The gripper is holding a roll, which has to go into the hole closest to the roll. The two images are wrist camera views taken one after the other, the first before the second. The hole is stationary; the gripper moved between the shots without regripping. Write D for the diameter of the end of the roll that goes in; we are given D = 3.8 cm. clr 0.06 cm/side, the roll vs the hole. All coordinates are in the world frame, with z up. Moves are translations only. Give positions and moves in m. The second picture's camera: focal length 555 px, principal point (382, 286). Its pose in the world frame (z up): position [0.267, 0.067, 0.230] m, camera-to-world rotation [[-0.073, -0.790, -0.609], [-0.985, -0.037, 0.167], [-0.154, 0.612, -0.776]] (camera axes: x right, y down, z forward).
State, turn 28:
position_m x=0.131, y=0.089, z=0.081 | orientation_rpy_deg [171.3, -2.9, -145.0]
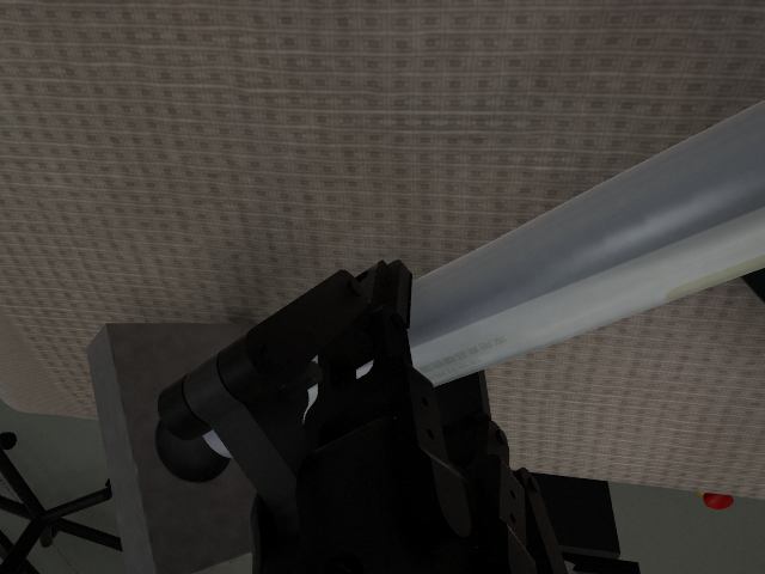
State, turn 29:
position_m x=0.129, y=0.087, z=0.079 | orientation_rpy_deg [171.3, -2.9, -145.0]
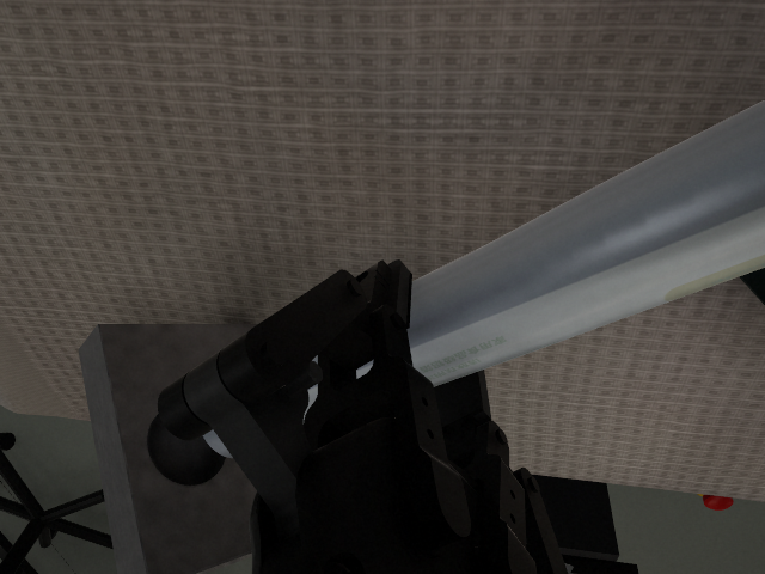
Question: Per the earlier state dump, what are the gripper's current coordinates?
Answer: x=0.129, y=0.087, z=0.079
